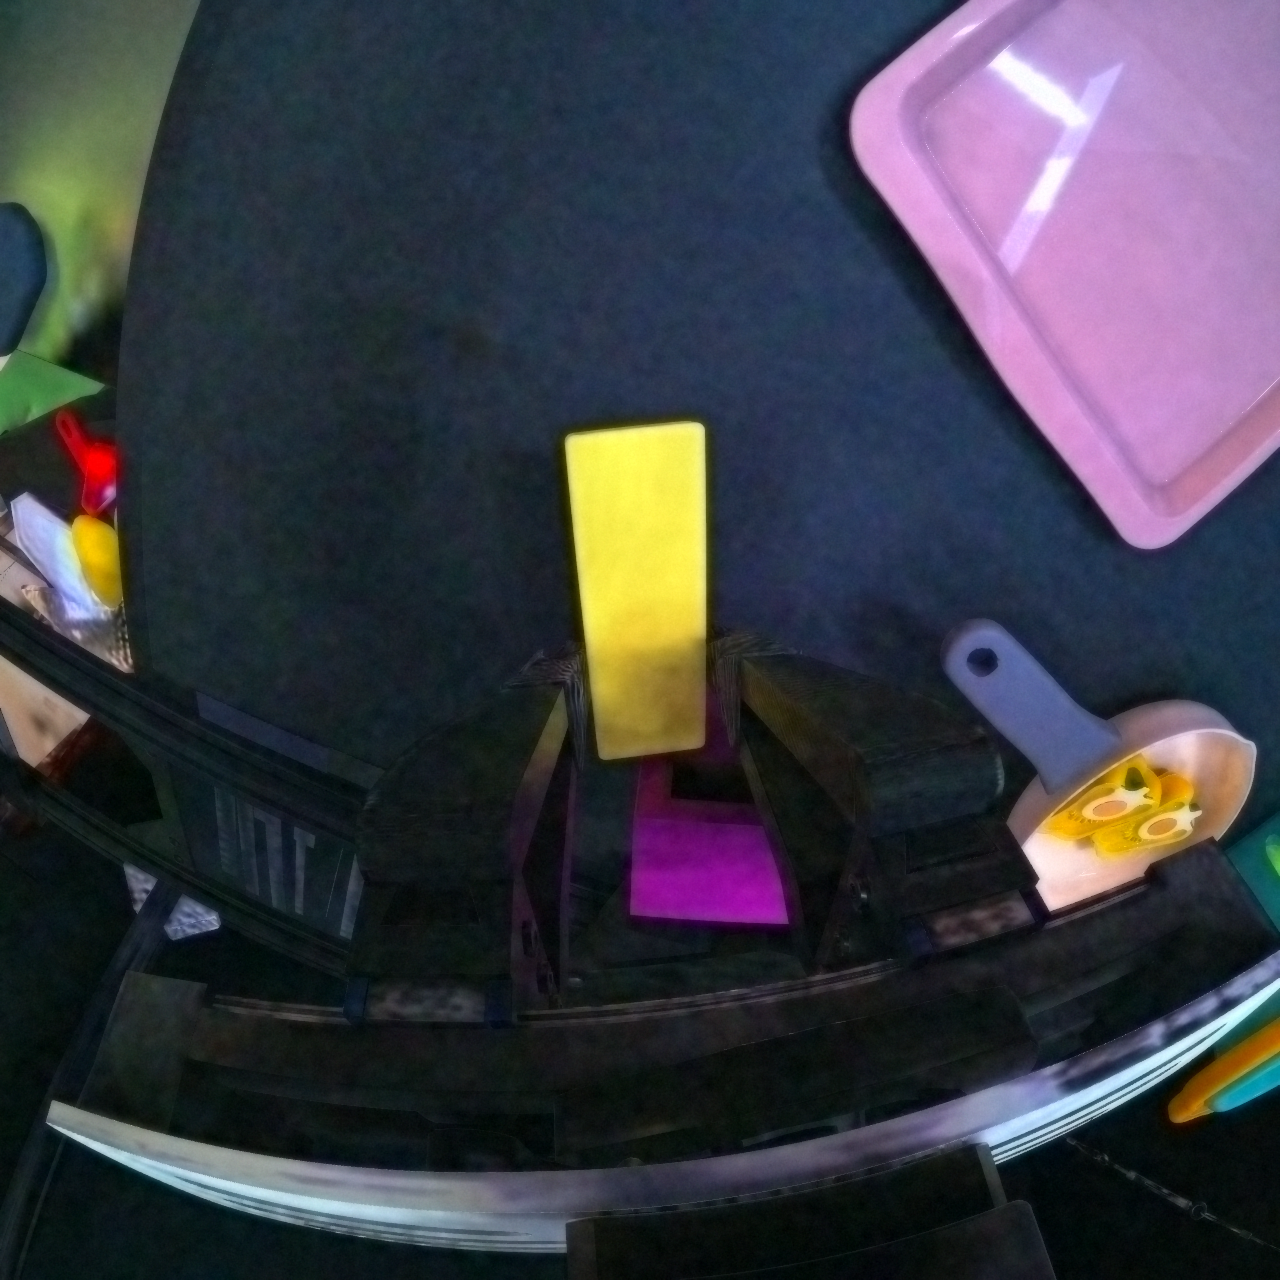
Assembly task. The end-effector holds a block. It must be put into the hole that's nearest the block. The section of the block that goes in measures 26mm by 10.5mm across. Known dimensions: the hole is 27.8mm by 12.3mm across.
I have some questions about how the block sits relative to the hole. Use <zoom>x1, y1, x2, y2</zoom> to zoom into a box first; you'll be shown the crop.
<zoom>440, 270, 1060, 890</zoom>
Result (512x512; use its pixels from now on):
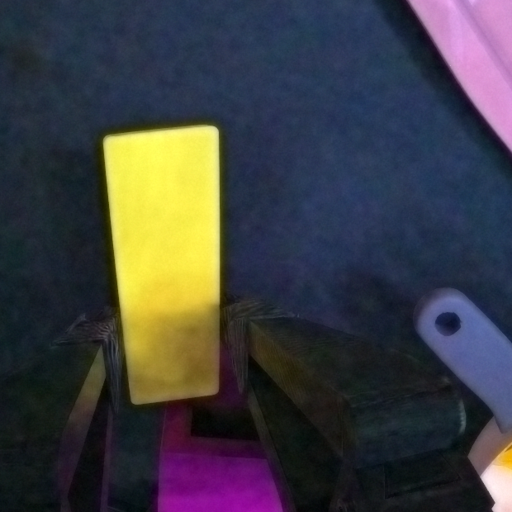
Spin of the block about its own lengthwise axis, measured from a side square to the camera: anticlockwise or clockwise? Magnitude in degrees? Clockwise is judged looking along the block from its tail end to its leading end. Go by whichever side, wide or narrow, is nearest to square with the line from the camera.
anticlockwise, 6 deg
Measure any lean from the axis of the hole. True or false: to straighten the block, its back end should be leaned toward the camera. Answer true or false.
true
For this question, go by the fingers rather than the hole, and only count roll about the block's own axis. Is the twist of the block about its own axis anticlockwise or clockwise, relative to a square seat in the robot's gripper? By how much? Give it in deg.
anticlockwise, 3 deg
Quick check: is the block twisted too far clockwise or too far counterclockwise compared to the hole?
counterclockwise
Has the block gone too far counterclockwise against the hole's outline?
Yes
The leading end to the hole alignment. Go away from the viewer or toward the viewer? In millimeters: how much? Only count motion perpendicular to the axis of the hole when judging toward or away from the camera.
toward, 6.5 mm
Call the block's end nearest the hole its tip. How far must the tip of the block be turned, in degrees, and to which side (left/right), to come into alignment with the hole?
6 degrees, left
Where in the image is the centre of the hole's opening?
x=238, y=423
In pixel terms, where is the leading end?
x=173, y=391
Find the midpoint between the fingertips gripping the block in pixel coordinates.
x=168, y=307
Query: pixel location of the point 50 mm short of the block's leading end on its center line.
x=163, y=232
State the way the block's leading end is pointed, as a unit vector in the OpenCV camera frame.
[0.06, 0.88, 0.48]
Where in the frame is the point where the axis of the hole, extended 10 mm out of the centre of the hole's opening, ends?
x=243, y=399
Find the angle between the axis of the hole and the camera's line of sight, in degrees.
43 deg
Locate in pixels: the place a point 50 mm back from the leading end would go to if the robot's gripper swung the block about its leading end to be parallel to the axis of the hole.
x=181, y=240
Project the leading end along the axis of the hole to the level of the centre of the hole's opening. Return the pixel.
x=172, y=400
